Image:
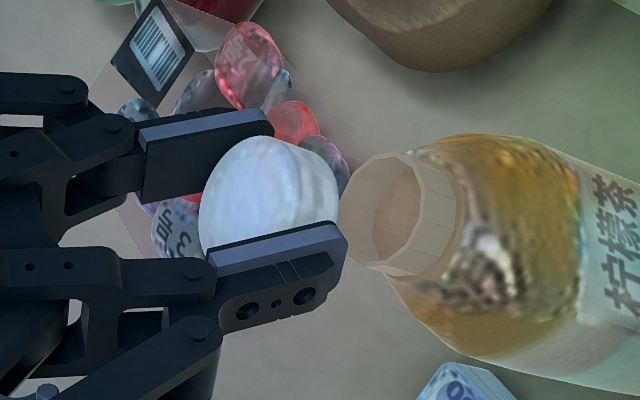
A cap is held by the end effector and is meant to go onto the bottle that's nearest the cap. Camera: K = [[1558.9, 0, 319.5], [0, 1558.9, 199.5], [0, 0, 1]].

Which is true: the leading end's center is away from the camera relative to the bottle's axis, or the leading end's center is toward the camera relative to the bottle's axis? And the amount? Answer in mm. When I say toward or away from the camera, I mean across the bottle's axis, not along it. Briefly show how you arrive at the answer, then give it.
Leading end at [289, 219], bottle at [379, 209]
Gap along the axis ≈ 24.3 mm
Pushed straight on, it lands at [350, 237]
Its miss has a component of 19.7 px away from the camera
Scale that way ≈ 2.51 px/mm
Offset = 19.7 / 2.51 = 7.8 mm
Answer: 7.8 mm away

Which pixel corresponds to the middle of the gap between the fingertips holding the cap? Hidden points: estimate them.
[280, 201]

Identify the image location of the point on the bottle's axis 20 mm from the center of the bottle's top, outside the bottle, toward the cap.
[329, 193]

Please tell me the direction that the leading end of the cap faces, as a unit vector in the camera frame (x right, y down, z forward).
[0.70, 0.23, 0.67]

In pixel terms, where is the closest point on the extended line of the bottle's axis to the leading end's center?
[318, 189]

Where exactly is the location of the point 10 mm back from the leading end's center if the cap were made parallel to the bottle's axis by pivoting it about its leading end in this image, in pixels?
[262, 211]
